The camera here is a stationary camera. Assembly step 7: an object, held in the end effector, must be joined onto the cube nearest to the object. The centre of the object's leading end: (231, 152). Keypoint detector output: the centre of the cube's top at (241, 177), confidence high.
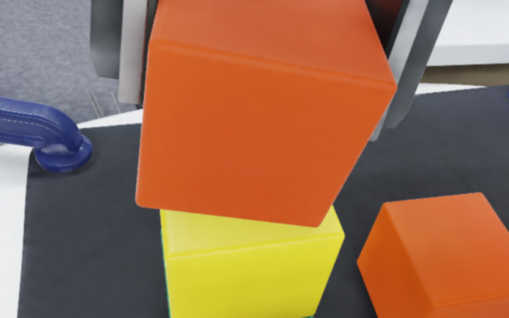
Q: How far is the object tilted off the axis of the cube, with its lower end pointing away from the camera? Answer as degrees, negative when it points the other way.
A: 0
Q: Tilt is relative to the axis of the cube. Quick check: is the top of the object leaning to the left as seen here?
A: No.
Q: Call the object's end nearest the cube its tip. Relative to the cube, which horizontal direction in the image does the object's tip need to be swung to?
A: Right
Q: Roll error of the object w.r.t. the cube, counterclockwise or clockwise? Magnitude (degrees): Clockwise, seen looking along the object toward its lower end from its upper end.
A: clockwise, 11°
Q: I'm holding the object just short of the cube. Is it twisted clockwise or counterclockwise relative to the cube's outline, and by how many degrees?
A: Clockwise, 11 degrees.
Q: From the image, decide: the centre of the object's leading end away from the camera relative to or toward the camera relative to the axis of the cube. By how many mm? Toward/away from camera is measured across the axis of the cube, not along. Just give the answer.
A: away, 6 mm
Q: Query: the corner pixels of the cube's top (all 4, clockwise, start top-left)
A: (152, 128), (298, 116), (347, 236), (164, 261)
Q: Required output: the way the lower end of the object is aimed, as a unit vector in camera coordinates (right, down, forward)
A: [-0.23, 0.68, 0.70]
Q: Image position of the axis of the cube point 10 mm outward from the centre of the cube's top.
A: (244, 154)
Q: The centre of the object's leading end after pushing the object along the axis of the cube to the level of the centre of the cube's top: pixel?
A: (230, 163)
